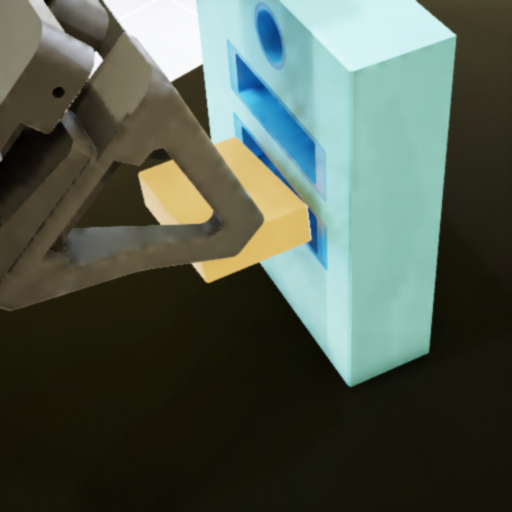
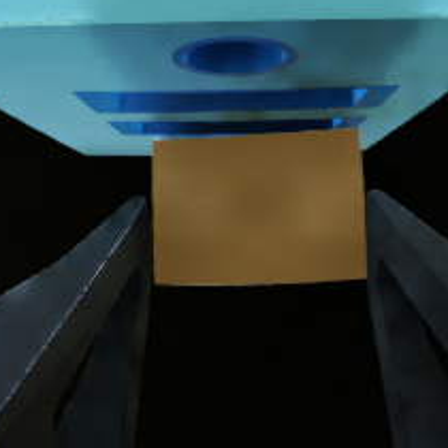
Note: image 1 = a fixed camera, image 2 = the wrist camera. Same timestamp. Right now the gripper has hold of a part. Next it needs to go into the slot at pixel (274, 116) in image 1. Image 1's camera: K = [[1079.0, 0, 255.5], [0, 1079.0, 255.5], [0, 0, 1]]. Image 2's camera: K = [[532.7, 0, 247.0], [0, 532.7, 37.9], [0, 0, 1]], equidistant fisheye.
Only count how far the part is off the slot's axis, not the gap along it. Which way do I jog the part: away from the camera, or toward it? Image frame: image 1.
toward
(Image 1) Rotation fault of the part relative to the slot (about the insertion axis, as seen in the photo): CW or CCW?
CCW
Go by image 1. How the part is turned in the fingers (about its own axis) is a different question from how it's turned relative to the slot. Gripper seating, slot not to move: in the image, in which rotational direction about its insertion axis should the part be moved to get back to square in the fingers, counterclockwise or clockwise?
Clockwise
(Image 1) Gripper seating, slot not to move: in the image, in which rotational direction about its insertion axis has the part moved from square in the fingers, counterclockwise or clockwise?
Counterclockwise
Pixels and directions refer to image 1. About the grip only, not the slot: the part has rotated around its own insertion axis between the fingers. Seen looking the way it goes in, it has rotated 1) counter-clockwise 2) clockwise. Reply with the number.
1
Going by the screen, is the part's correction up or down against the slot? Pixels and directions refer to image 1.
The correction is up on the screen.
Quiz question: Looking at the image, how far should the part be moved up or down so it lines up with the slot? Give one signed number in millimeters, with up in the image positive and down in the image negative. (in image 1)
+19.1 mm
